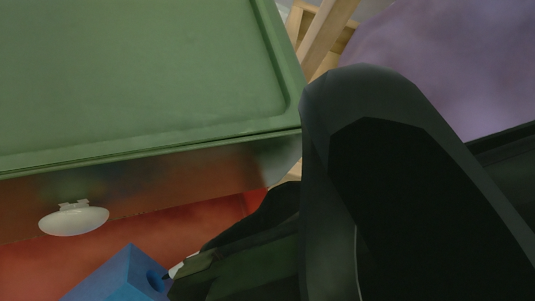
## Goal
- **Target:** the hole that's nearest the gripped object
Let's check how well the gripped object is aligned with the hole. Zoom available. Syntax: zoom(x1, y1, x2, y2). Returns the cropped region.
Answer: zoom(120, 201, 220, 301)
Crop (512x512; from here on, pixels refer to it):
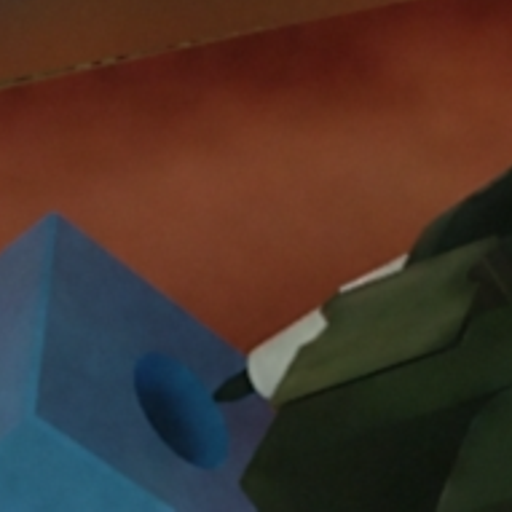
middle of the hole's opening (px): [182, 409]
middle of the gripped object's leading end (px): [215, 398]
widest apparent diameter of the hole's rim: 135 px
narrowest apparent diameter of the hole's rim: 66 px
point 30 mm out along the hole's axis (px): [444, 196]
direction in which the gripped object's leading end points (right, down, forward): [-0.88, 0.46, 0.07]
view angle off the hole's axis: 64°
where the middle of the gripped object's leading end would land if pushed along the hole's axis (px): [195, 414]
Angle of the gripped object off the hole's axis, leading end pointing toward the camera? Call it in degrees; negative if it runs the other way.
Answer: -5
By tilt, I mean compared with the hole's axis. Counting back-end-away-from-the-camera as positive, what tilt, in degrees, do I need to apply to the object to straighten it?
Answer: 5 degrees
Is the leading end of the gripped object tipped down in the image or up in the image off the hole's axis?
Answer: up
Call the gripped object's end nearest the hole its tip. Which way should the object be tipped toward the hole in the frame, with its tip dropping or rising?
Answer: dropping
